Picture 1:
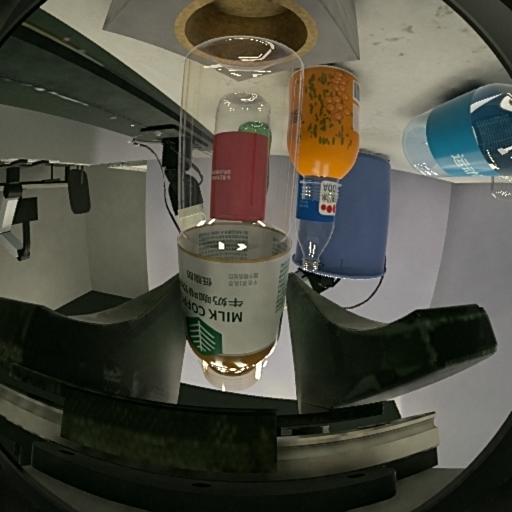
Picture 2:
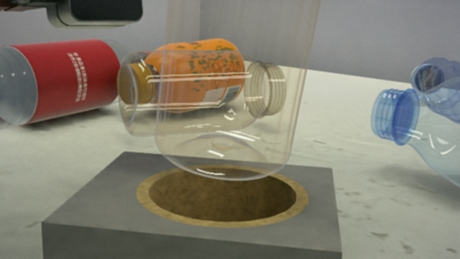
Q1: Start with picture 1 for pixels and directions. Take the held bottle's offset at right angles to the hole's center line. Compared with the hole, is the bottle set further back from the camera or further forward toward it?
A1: Further forward
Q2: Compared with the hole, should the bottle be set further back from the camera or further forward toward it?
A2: Further back
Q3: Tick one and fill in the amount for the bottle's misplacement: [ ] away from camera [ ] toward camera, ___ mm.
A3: Toward camera, 2.4 mm
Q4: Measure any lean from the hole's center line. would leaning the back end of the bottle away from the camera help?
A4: no
